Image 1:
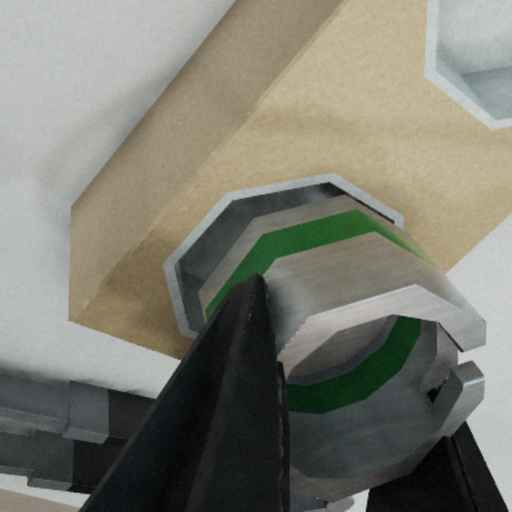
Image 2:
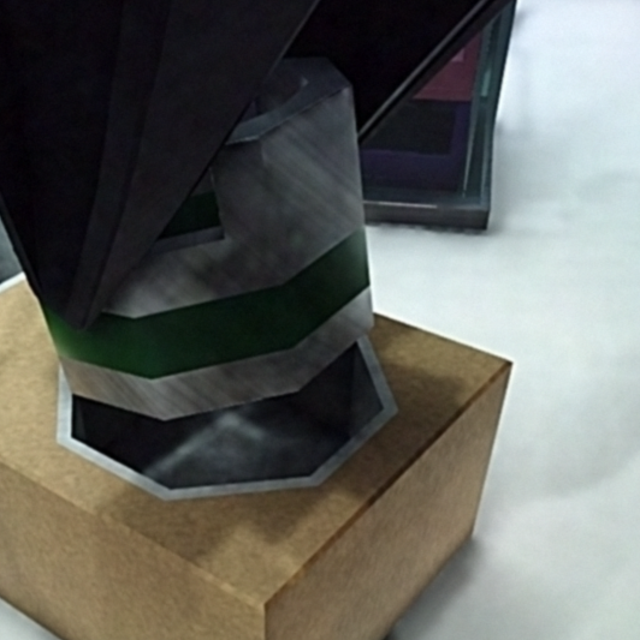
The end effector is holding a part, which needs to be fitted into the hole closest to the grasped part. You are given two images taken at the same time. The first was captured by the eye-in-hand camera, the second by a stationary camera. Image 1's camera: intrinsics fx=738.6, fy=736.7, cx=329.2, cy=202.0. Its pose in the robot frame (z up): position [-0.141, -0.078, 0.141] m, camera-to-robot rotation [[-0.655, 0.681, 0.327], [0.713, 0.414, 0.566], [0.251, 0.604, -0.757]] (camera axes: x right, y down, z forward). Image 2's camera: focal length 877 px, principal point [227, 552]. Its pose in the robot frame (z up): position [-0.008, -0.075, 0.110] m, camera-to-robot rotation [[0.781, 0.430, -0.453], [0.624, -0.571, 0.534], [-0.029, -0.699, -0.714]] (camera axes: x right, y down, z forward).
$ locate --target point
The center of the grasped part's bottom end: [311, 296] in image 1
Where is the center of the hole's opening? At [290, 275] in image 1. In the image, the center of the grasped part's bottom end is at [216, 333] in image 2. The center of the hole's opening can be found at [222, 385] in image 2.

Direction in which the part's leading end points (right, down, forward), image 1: [-0.34, -0.46, 0.82]
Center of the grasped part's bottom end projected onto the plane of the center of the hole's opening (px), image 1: [302, 271]
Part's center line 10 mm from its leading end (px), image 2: [201, 266]

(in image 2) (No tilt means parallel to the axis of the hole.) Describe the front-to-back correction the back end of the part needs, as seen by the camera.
Leaning toward the camera

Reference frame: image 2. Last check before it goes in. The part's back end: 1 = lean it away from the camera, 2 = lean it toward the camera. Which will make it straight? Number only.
2
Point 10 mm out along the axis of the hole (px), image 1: [301, 311]
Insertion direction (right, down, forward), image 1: [-0.25, -0.60, 0.76]
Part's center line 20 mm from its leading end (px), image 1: [348, 362]

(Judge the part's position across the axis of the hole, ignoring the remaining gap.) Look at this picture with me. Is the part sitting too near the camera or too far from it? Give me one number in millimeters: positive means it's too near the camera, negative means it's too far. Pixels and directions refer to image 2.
-2.6 mm
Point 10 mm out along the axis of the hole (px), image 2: [219, 324]
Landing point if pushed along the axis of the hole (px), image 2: [217, 375]

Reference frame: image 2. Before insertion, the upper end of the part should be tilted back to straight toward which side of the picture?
Right

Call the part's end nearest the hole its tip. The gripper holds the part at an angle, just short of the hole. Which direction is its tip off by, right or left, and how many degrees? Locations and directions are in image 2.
Right, 9 degrees
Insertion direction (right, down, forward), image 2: [0.03, 0.70, 0.71]
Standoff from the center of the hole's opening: 7.1 mm
